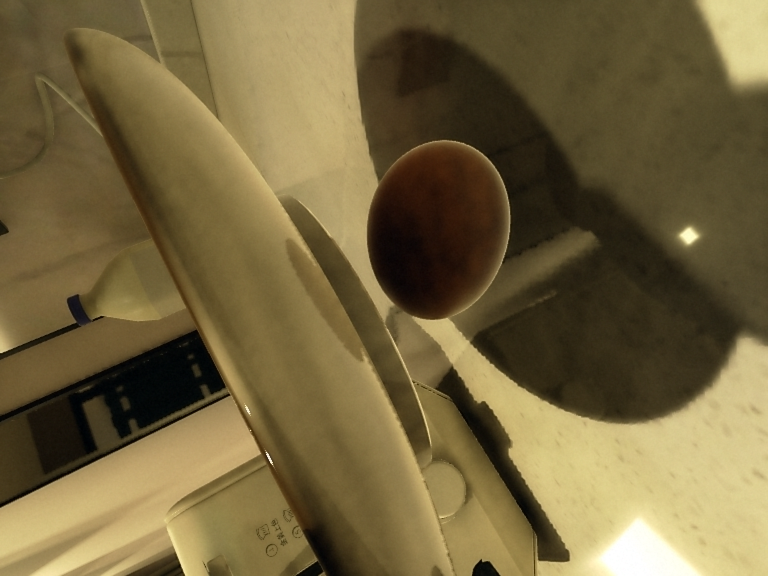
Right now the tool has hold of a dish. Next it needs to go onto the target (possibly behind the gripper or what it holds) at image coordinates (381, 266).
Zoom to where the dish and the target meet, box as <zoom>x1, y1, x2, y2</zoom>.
<zoom>110, 160, 510, 560</zoom>
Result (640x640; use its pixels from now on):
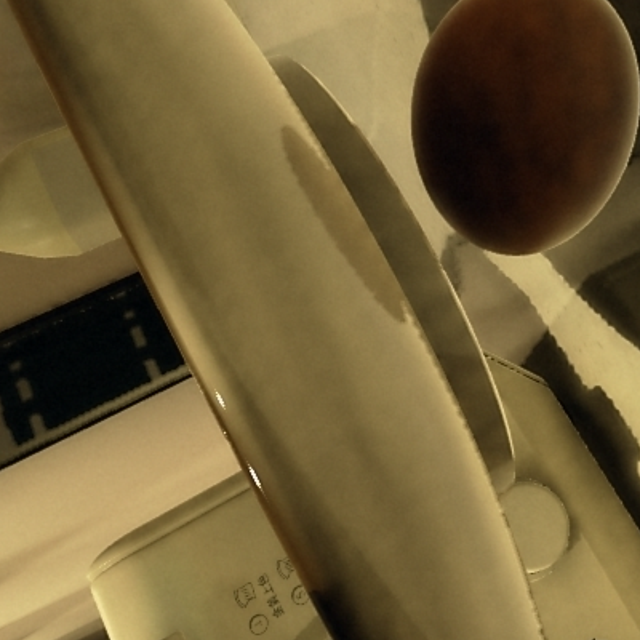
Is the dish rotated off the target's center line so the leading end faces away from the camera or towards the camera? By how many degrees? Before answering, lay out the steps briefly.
If it were straight, the dish would be seen about 78° from end-on
It's seen about 79° from end-on
Its rear end leans 79 - 78 = 1° away from the camera, so its leading end points towards the camera
Answer: Towards, 1°
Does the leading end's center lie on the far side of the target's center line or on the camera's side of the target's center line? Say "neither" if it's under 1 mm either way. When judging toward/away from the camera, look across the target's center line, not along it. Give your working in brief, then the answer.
Leading end at (381, 278), target at (433, 170)
Gap along the axis ≈ 16.4 mm
Pushed straight on, it lands at (458, 241)
Its miss has a component of 8.3 px away from the camera
Scale that way ≈ 1.67 px/mm
Offset = 8.3 / 1.67 = 5.0 mm
Answer: Far side
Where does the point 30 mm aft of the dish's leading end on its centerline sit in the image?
(230, 358)
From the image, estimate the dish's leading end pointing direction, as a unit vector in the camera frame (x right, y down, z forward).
[0.85, -0.43, 0.29]
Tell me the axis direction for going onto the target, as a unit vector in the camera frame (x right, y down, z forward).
[0.86, -0.40, 0.30]
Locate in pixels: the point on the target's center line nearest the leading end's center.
(354, 206)
